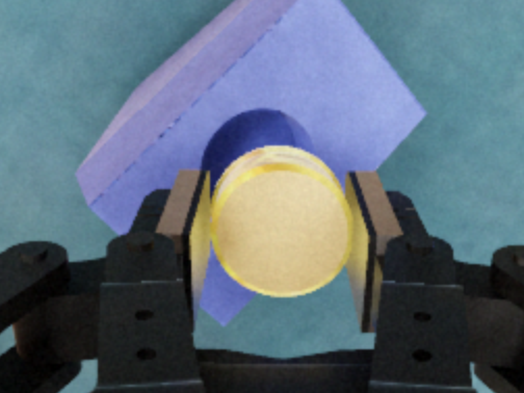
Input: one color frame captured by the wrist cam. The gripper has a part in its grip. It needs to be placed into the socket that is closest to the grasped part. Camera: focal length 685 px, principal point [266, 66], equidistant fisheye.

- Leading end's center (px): [278, 210]
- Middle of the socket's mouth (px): [259, 168]
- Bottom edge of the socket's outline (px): [260, 226]
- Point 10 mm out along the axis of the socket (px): [273, 177]
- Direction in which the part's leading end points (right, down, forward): [0.00, -0.01, 1.00]
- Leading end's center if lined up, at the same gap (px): [295, 192]
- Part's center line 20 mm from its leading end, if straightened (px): [312, 236]
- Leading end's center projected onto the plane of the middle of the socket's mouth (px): [244, 184]

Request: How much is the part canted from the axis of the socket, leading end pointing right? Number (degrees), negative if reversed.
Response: 21

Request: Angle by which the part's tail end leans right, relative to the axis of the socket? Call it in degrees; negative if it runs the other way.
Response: -21

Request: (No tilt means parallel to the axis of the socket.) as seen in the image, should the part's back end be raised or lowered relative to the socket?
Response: it should be lowered.

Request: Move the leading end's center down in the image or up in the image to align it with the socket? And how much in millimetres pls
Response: Up, 4.1 mm

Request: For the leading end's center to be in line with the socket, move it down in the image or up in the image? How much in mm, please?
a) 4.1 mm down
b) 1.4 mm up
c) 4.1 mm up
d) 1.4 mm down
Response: c
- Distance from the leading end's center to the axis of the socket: 6.2 mm
